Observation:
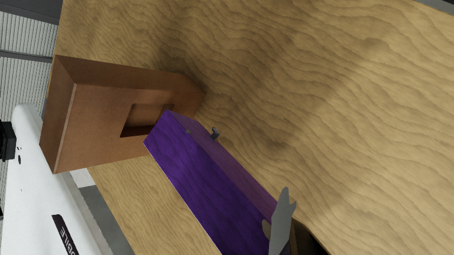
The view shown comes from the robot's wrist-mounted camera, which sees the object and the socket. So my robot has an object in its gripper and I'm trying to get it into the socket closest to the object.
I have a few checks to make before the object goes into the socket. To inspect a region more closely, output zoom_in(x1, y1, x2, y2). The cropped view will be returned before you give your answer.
zoom_in(80, 45, 290, 255)
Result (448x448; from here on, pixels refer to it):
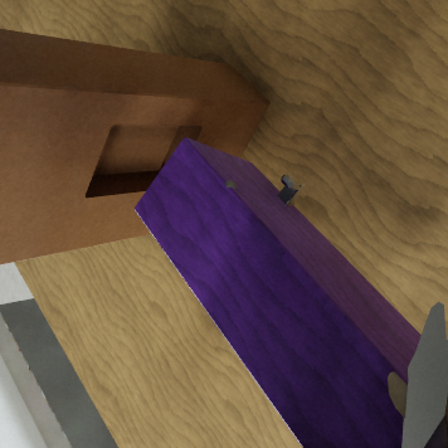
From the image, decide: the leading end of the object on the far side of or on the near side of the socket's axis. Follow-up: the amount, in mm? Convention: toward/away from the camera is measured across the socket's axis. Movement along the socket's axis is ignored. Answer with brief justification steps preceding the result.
Leading end at (196, 183), socket at (146, 160)
Gap along the axis ≈ 19.9 mm
Pushed straight in, it lands at (164, 146)
Its miss has a component of 0.4 px to the near side
Scale that way ≈ 1.85 px/mm
Offset = 0.4 / 1.85 = 0.2 mm
Answer: near side, 0.2 mm
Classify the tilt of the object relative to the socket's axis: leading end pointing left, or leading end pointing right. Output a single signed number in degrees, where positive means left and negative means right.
0
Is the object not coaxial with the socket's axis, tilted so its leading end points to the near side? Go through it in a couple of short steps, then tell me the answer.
Leading end at (196, 183)
50 mm back along its center line: (287, 290)
If it were straight, that would be at (292, 295)
The difference has a component of 5.6 px to the near side
At about 0.99 px/mm, that's 5.6 / 0.99 = 5.7 mm
Its tail end leans asin(5.7 / 50) = 7° that way, so its leading end points to the far side
Answer: no
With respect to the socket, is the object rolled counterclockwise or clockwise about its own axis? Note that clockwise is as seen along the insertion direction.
clockwise
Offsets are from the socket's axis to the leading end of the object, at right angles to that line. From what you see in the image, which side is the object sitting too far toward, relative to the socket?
The right
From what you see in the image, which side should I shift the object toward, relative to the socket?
The left
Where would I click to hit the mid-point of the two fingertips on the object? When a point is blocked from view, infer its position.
(417, 423)
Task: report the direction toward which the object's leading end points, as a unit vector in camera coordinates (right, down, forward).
[-0.63, -0.59, 0.51]
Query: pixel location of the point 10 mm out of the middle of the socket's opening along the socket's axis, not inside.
(161, 179)
